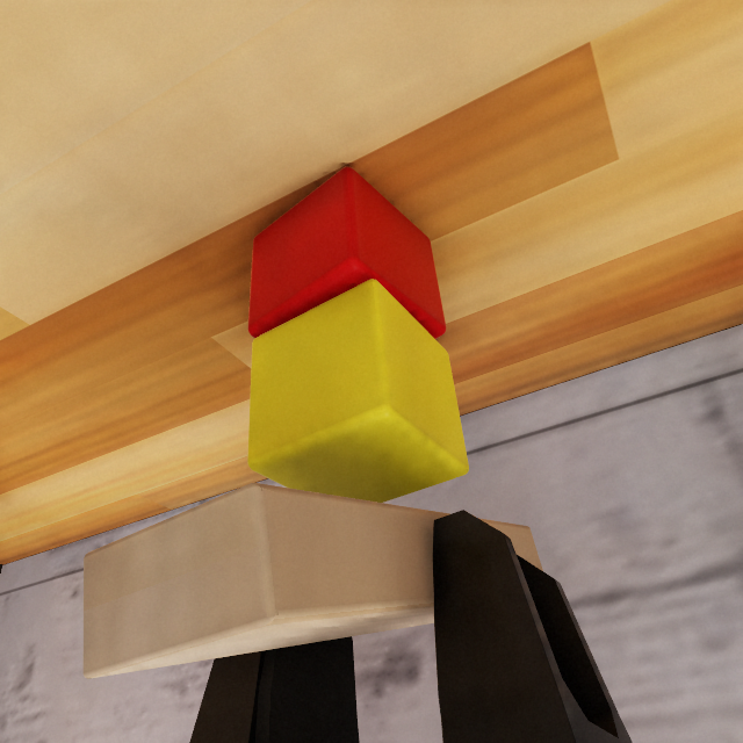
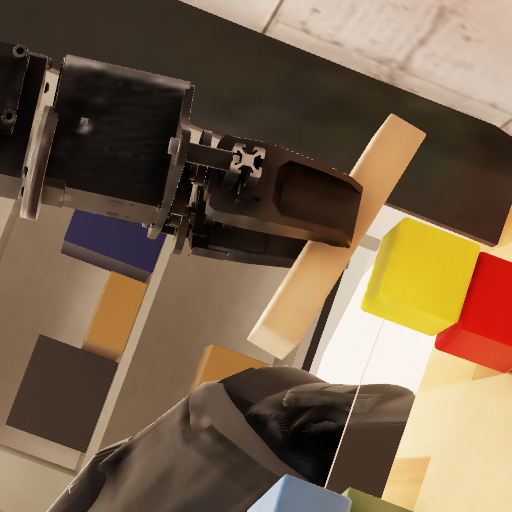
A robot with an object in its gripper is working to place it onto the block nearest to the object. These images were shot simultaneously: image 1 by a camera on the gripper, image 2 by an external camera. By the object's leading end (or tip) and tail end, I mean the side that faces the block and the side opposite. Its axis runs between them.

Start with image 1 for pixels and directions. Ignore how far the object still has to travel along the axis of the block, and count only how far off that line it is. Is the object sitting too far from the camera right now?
Yes

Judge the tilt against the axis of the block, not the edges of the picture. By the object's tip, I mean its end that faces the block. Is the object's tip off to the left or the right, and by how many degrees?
The left, 8°

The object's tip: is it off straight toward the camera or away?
Toward, by 10°.

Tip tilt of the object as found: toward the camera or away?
As found, the tip is tilted 10° toward the camera.
